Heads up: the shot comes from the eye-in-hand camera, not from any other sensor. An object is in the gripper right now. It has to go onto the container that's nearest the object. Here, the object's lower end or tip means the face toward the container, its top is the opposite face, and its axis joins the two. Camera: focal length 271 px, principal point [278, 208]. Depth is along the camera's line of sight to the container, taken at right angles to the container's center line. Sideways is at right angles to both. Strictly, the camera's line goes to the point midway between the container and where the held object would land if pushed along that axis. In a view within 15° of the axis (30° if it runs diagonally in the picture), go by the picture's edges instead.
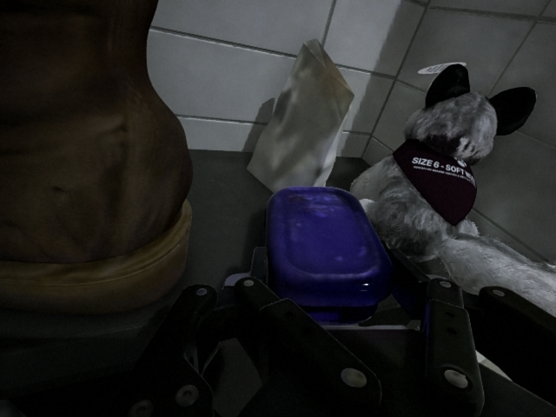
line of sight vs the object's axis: 52.1°
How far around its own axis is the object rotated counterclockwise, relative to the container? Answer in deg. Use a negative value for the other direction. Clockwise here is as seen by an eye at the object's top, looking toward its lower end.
-1.4
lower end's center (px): [319, 236]
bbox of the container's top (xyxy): [263, 200, 377, 321]
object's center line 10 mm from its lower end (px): [321, 224]
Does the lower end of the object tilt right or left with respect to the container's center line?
right
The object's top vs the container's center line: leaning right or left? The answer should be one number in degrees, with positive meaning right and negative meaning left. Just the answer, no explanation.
-11.6
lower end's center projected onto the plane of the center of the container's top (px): [313, 252]
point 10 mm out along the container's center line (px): [319, 237]
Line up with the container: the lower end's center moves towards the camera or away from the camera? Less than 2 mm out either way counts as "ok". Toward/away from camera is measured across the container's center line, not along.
away
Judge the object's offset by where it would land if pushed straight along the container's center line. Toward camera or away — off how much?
4.8 mm toward the camera.
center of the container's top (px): [314, 247]
